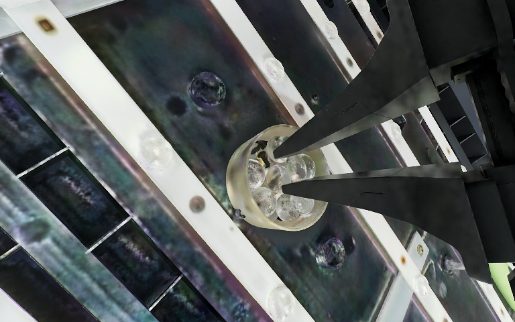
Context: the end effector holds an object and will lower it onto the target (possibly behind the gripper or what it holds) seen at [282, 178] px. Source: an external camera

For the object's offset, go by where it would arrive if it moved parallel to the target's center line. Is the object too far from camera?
Yes
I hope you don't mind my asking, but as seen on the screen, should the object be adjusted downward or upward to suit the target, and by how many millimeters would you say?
Downward, 3.2 mm
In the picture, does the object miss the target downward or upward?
It misses upward in the picture.
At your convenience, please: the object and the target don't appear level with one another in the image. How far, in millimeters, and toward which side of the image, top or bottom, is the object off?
Toward the top, 3.2 mm
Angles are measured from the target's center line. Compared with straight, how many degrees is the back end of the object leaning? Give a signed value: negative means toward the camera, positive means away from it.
+18°
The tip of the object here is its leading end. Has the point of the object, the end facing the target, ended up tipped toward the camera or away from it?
Toward the camera
